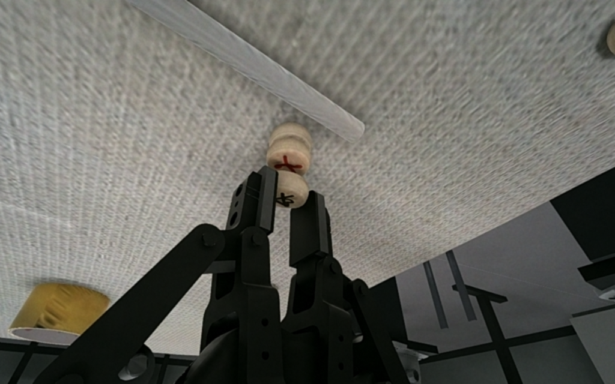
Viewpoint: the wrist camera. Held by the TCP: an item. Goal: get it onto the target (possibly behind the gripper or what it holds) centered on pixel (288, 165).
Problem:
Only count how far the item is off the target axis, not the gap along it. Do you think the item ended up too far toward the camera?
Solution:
No
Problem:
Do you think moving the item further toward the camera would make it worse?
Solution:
No
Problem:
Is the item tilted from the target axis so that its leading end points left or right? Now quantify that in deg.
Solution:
right, 7 degrees
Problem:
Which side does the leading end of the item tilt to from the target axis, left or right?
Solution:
right
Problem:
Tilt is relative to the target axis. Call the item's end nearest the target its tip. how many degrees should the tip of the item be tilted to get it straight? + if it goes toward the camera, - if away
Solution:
-11°
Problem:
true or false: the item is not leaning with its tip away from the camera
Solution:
true
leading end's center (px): (287, 181)
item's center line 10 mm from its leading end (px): (283, 197)
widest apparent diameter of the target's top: 42 px
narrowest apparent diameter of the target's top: 29 px
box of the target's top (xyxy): [267, 150, 309, 179]
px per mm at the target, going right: 1.8
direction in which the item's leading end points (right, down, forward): [0.14, -0.87, 0.48]
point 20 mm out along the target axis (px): (286, 193)
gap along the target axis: 9 mm
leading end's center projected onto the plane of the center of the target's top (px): (287, 169)
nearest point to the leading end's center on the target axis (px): (287, 177)
